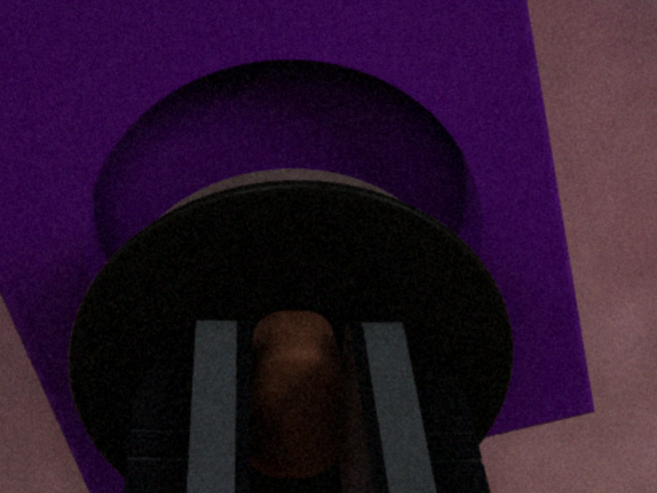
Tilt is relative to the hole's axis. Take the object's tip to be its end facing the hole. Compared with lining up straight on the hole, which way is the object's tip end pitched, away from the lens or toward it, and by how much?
Toward the lens, 4°
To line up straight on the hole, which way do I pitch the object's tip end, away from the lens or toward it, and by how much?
Away from the lens, 4°
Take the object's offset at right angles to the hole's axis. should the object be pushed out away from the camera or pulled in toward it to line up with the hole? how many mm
pulled in toward the camera, 4 mm
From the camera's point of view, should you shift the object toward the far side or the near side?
The near side
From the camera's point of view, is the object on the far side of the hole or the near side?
The far side
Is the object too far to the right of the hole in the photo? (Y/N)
N
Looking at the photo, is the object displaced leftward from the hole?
Yes
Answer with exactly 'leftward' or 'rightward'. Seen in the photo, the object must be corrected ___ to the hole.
rightward
